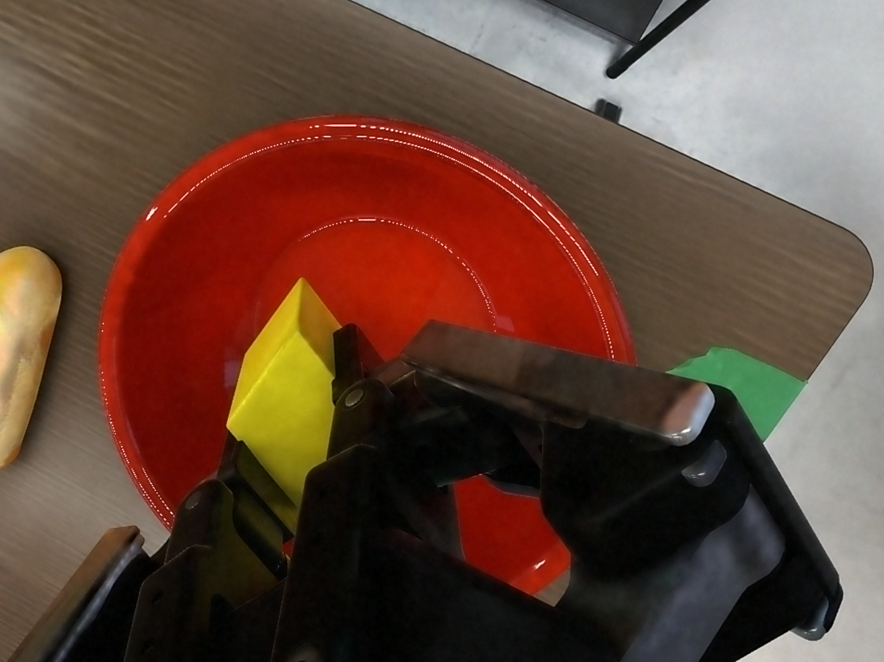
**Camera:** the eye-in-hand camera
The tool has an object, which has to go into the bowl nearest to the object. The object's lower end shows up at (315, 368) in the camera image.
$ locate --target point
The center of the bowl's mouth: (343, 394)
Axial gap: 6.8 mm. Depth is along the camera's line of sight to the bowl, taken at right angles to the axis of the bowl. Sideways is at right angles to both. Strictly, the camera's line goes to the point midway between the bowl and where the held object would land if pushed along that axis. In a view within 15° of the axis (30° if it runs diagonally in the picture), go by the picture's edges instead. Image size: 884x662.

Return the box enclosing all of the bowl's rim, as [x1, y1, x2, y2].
[114, 142, 612, 619]

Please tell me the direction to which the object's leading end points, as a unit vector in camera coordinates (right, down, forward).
[-0.01, -0.24, 0.97]

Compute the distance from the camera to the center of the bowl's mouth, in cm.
19.8 cm

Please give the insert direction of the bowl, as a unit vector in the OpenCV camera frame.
[0.21, -0.16, 0.96]

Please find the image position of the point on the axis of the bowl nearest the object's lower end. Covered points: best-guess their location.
(338, 404)

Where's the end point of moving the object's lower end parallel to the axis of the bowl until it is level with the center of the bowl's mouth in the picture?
(320, 359)

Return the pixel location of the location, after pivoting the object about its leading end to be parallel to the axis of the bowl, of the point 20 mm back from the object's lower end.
(296, 399)

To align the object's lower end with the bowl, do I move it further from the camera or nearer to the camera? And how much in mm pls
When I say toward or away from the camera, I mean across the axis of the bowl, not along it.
6.2 mm further

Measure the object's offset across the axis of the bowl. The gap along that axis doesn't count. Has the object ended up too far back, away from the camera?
No

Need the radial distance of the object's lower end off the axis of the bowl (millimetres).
12.3
